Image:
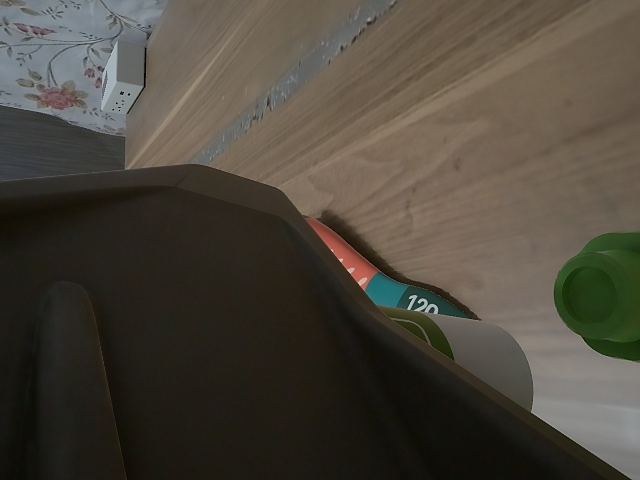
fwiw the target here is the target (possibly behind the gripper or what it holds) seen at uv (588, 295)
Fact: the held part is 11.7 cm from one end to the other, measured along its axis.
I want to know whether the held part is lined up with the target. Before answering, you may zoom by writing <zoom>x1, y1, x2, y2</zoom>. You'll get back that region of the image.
<zoom>310, 150, 640, 480</zoom>
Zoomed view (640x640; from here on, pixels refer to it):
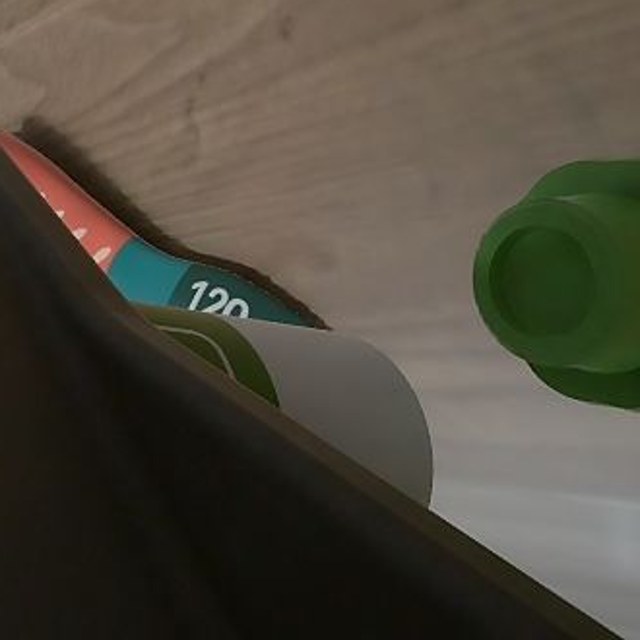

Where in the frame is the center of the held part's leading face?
[329, 456]

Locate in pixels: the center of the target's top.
[539, 281]

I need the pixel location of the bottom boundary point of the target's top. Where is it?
[554, 368]

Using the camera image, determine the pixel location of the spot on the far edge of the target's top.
[465, 291]

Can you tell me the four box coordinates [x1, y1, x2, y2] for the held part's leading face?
[238, 332, 439, 589]

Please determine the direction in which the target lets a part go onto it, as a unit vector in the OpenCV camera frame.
[0.86, 0.05, 0.50]

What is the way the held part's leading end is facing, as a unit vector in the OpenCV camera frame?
[0.82, 0.18, 0.54]

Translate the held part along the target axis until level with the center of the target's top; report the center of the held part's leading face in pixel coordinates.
[379, 451]

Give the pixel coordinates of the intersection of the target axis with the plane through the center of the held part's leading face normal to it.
[487, 281]

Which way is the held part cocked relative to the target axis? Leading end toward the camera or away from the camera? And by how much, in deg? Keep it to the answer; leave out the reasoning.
away, 4°

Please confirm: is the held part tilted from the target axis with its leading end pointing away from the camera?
yes

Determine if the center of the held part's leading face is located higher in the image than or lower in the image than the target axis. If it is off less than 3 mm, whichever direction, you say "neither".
lower

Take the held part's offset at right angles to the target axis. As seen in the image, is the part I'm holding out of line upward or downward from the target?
downward

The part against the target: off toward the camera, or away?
away

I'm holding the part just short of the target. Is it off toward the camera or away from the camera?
It's off away from the camera.

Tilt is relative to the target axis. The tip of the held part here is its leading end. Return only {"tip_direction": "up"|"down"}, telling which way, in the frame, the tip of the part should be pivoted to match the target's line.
{"tip_direction": "up"}
